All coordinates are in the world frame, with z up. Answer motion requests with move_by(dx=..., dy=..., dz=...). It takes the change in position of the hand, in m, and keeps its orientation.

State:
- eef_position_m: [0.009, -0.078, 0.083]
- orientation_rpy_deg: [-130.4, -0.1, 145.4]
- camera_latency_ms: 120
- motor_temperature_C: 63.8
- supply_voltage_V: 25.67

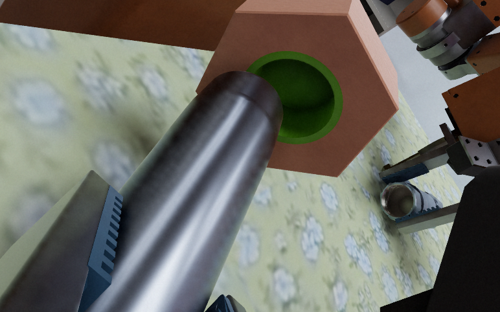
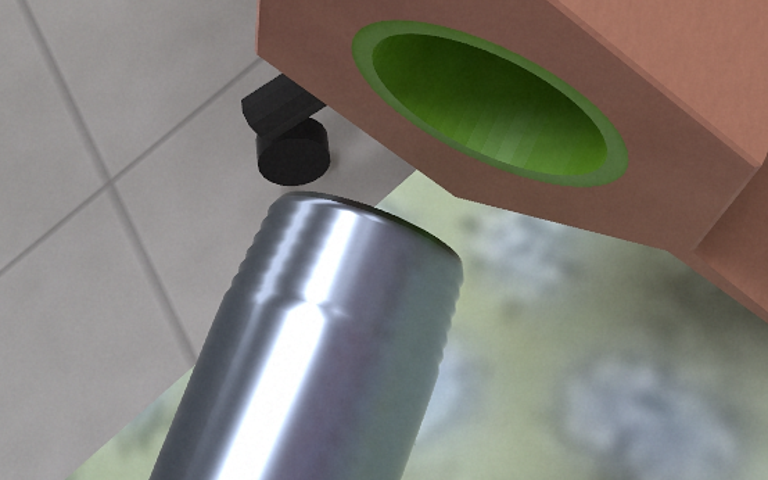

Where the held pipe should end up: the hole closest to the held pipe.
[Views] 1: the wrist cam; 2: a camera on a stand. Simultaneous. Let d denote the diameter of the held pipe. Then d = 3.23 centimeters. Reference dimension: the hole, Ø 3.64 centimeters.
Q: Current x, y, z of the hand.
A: [0.009, -0.078, 0.083]
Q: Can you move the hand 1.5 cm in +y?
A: move_by(dx=0.000, dy=0.015, dz=0.000)
